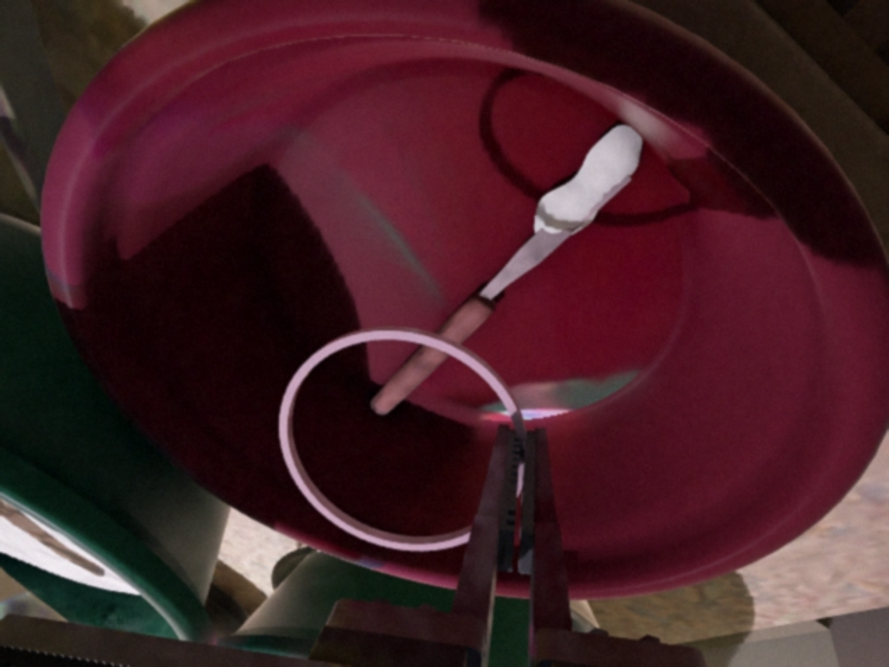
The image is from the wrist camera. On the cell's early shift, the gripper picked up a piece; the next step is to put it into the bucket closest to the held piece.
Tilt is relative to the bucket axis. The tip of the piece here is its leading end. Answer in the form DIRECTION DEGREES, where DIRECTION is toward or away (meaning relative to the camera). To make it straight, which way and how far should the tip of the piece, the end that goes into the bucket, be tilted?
toward 21.9
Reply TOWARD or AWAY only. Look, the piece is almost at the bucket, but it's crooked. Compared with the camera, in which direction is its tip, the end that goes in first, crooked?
AWAY
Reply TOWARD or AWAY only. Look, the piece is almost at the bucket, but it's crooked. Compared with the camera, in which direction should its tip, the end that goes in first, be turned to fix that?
TOWARD
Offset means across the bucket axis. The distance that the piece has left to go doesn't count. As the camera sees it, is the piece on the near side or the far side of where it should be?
the near side
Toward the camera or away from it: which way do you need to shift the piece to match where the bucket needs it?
Away
